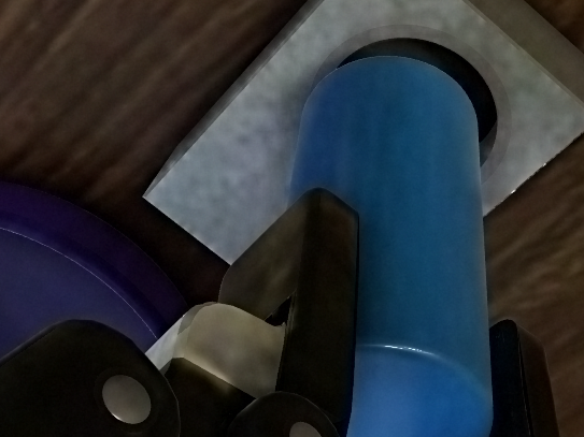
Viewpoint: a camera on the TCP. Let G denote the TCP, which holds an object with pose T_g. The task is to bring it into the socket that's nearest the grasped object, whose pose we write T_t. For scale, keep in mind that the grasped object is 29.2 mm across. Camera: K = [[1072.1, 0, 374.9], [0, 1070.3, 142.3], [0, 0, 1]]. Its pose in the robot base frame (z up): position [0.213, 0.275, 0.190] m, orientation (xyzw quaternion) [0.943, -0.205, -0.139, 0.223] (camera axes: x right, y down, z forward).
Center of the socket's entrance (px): (408, 119)
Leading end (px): (389, 126)
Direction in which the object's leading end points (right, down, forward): [0.04, -0.61, 0.79]
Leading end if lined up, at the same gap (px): (405, 130)

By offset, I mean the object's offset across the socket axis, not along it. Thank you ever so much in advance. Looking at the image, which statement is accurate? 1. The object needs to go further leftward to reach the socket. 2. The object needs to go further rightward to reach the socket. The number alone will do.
2

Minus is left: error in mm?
-2.7 mm

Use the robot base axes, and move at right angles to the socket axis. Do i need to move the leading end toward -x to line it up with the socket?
No

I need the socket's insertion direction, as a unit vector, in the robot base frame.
[0.00, 0.00, -1.00]

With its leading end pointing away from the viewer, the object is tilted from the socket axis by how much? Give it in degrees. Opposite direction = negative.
-6.8
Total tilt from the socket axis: 11.6°
